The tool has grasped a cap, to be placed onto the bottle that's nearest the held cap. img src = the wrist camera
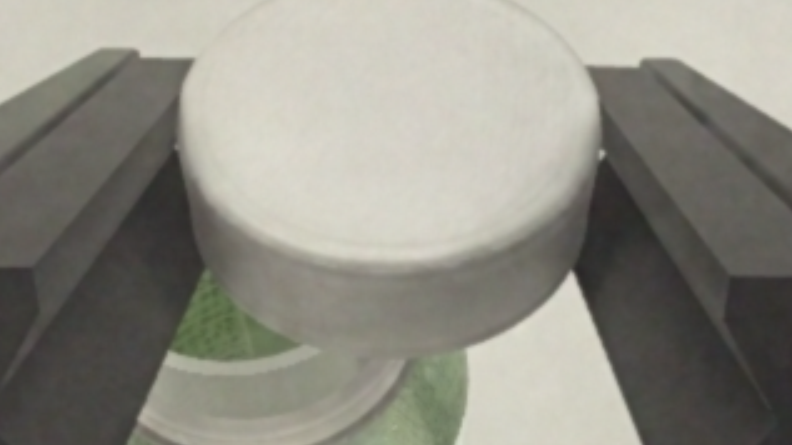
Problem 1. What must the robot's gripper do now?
Tilt the cap's top 6° to the near side, pivoting on its lower end. Move the cap 16.5 mm left and 2.8 mm to the far side. Then guide it straight on.
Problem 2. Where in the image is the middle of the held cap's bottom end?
(390, 197)
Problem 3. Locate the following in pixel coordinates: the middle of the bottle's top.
(238, 233)
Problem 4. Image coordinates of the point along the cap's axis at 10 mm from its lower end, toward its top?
(390, 124)
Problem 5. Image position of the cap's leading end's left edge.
(191, 216)
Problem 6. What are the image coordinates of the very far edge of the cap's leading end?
(366, 63)
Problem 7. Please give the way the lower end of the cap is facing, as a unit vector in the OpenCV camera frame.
[-0.03, 0.52, 0.85]
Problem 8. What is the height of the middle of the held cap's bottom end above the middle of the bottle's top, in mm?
7.6
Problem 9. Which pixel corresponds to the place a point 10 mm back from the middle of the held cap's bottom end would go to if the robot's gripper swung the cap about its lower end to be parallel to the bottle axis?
(390, 133)
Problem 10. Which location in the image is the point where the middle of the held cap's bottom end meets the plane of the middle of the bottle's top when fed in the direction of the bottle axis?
(391, 238)
